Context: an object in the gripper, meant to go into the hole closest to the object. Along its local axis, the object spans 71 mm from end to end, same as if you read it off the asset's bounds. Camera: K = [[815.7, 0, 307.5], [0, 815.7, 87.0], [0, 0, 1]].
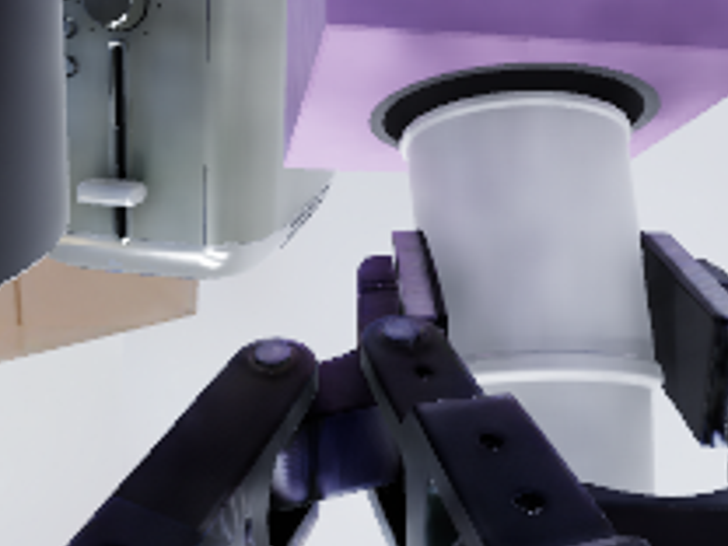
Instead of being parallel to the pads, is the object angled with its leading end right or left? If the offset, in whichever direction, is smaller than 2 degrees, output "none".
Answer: none
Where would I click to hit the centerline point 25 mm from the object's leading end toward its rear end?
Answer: (525, 256)
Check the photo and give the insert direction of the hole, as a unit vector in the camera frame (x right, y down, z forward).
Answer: [0.01, -0.92, 0.40]
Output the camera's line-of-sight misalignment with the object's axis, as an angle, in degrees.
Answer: 67 degrees
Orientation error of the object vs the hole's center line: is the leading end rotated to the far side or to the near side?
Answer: Far side
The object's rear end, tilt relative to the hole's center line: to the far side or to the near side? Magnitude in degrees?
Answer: Near side, 3 degrees
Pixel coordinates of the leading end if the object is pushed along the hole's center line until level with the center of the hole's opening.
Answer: (511, 124)
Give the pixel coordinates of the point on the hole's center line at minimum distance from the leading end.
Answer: (511, 132)
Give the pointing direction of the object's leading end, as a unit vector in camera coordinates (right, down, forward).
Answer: [0.01, -0.89, 0.45]
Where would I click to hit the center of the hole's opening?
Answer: (509, 119)
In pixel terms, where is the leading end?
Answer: (512, 137)
